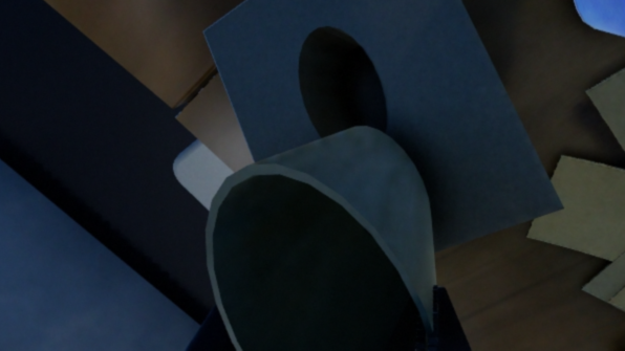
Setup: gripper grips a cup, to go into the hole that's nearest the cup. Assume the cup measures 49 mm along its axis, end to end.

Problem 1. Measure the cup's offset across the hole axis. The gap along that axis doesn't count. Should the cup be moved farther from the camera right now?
Yes
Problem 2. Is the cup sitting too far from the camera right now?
No
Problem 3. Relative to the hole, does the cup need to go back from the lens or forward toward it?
Back from the lens, 10.9 mm.
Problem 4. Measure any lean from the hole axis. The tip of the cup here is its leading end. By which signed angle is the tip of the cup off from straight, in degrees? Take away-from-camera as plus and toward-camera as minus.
+9°
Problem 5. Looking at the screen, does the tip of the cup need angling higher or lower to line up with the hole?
Lower
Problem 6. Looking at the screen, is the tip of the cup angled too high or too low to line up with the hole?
Too high
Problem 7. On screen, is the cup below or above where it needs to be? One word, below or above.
below
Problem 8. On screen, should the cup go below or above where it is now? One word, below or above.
above
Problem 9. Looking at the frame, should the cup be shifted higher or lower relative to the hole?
Higher
